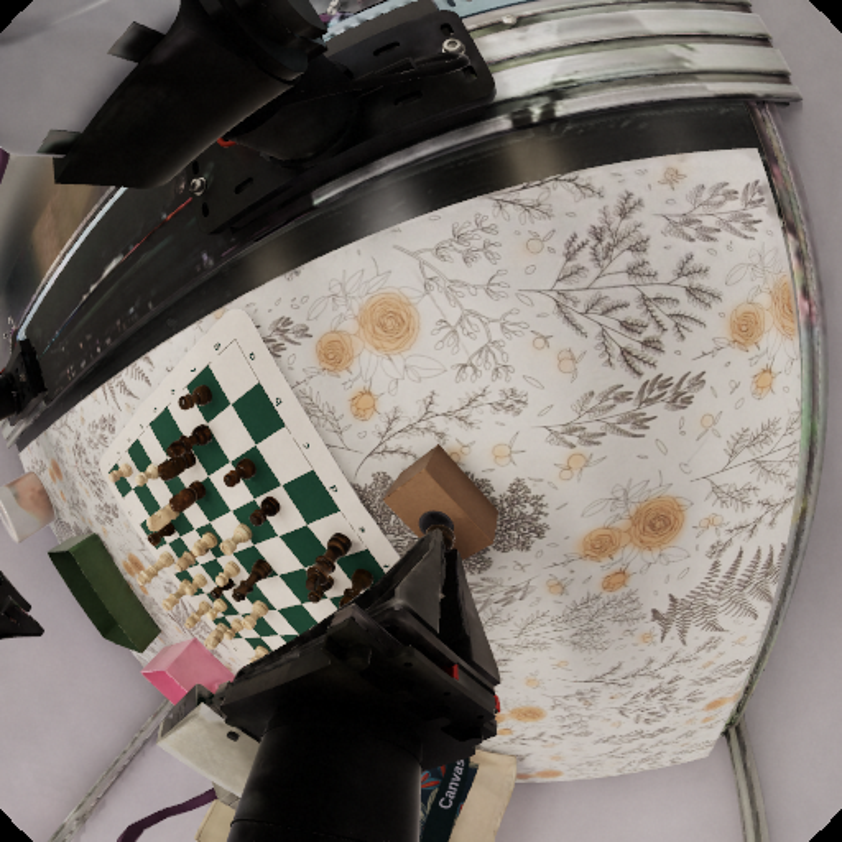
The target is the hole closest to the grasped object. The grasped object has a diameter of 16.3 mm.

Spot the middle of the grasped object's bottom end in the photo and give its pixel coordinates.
(440, 536)

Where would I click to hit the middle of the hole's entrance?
(436, 525)

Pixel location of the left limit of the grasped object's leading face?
(426, 531)

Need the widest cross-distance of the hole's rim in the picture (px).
30

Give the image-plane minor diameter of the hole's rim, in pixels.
24

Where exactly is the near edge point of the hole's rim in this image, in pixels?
(440, 514)

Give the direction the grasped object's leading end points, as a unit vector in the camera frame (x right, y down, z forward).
[0.21, -0.37, 0.90]

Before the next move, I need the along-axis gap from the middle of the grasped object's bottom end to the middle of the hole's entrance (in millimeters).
16.6

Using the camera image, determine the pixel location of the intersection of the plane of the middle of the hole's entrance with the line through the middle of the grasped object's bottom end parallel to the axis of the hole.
(446, 519)

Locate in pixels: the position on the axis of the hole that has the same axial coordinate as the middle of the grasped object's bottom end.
(429, 542)

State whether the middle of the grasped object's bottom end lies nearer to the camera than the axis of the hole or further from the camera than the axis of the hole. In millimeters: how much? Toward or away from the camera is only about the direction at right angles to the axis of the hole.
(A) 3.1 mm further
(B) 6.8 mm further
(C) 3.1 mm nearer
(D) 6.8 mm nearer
D
